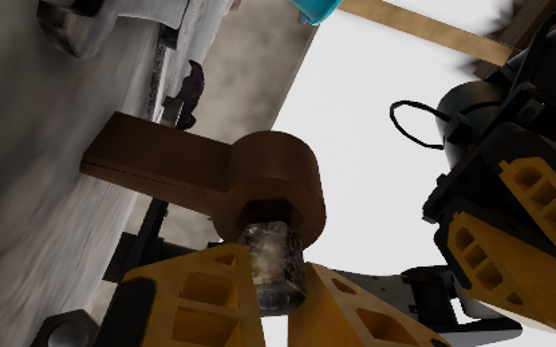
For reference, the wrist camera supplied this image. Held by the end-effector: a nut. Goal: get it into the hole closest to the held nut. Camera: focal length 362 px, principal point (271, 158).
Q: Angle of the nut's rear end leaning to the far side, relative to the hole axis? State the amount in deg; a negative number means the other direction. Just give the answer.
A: +4

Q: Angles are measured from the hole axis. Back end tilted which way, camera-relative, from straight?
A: Away from the camera.

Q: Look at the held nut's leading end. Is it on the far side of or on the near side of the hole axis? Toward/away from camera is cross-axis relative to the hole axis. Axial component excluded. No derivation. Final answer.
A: far side

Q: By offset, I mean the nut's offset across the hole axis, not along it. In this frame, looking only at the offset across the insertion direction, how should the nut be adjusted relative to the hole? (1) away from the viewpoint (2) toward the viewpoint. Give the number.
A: 2

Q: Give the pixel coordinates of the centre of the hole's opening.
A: (269, 221)

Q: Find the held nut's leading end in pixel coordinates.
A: (268, 241)

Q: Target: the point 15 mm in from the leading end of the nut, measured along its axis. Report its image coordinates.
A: (269, 287)

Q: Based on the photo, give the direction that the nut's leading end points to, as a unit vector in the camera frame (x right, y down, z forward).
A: [-0.02, -0.64, 0.77]

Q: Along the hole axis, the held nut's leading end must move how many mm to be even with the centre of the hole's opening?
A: 2.5 mm

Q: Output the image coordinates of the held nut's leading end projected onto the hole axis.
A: (269, 228)

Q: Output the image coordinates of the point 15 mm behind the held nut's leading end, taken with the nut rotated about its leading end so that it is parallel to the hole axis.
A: (268, 285)

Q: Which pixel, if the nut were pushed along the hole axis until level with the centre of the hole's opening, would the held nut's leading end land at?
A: (269, 235)
